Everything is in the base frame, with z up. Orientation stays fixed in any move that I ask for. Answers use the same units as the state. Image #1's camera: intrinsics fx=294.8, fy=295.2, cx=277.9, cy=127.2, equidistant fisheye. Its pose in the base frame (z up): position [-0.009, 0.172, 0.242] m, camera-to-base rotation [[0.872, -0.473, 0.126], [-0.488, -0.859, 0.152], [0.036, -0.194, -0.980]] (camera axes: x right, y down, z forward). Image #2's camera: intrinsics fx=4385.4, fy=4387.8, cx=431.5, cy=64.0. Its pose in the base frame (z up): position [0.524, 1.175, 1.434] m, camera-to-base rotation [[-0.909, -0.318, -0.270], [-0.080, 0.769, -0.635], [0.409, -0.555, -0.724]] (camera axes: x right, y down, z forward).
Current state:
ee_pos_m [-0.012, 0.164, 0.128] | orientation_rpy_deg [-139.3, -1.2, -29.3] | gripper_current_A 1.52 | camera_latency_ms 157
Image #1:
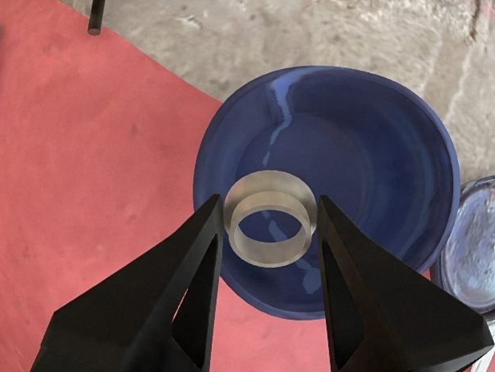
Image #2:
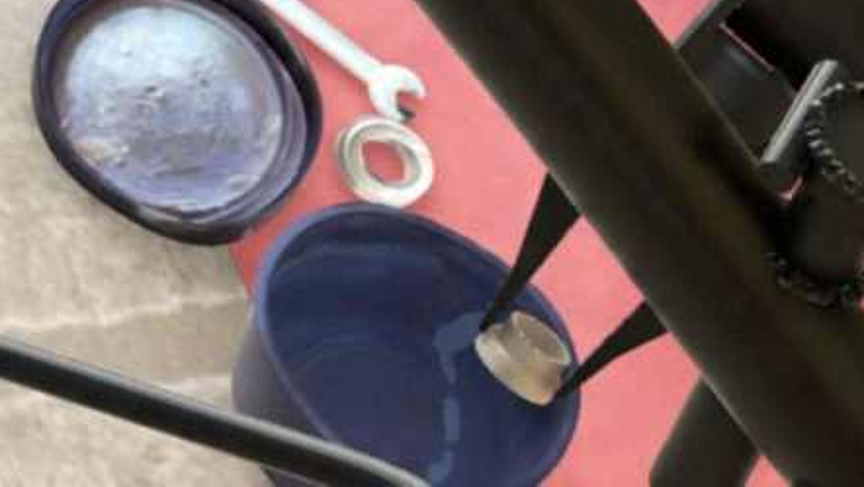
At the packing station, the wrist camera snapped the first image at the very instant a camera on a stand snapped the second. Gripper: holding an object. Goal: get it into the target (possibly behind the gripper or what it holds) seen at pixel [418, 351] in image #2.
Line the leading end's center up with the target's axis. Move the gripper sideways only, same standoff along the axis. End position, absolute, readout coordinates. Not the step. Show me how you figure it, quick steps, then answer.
Now at [-0.012, 0.164, 0.128]
Move by [0.033, -0.010, 0.000]
x: -0.012 + 0.033 = 0.021
y: 0.164 - 0.010 = 0.154
z: 0.128 + 0.000 = 0.128
Final answer: [0.021, 0.154, 0.128]
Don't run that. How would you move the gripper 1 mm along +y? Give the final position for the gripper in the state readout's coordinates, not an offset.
[-0.012, 0.165, 0.128]
